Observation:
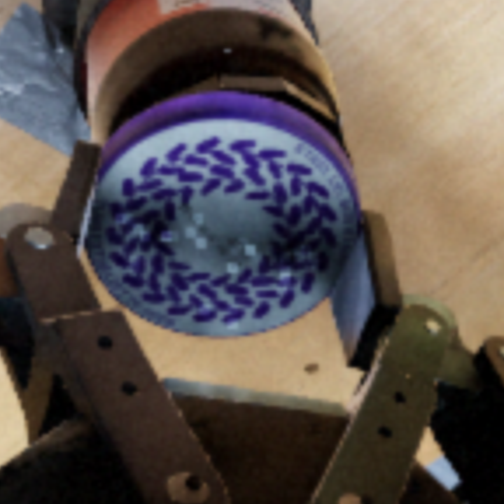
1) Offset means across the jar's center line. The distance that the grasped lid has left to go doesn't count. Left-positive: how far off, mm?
5.5 mm

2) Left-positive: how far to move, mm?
-5.5 mm

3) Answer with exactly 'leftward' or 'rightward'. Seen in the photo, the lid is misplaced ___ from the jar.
leftward

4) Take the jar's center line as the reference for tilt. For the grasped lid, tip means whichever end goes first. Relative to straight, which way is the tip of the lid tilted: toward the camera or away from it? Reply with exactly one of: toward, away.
away

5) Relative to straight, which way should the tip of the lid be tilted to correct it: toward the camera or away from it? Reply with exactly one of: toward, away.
toward

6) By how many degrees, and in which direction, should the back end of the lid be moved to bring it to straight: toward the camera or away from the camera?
3°, away from the camera

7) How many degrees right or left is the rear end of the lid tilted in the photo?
8° left.

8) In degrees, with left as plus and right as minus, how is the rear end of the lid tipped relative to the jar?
+8°
